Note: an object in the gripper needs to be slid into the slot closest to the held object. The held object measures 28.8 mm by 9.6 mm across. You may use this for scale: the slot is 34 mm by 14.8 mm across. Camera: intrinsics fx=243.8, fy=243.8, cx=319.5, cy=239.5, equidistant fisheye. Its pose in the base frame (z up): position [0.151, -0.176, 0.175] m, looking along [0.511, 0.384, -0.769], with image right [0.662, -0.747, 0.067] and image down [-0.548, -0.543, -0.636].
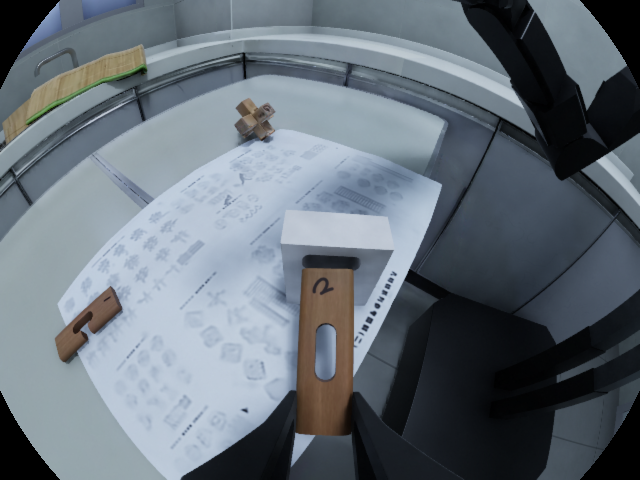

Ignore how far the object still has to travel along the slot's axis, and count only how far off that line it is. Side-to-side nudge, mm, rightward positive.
2 mm
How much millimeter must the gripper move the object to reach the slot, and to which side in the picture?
2 mm to the right
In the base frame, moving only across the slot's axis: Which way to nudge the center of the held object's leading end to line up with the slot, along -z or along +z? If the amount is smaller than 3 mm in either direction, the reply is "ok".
ok
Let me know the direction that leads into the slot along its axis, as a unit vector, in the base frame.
[0.76, 0.65, 0.00]
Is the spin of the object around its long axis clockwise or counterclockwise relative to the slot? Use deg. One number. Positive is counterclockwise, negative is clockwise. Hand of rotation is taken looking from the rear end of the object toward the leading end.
5.5
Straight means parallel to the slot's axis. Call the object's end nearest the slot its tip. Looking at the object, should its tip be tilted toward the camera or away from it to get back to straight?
away
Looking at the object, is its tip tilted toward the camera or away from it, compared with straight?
toward
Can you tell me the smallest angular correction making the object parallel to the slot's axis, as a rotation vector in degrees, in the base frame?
[-10, 11, 0]
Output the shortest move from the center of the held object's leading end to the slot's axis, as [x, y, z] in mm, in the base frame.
[1.4, -1.7, -0.1]
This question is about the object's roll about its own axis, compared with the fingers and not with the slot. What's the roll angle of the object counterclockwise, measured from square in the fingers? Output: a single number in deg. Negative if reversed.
1.3
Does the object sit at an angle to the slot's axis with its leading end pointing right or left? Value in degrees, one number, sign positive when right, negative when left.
1.1
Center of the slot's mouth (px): (331, 263)
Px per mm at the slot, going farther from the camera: 1.0
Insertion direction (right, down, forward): [0.02, -0.77, 0.64]
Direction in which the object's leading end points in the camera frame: [0.03, -0.91, 0.42]
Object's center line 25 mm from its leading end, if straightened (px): (327, 312)
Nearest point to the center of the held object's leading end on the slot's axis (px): (331, 271)
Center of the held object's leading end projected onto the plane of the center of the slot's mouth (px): (327, 263)
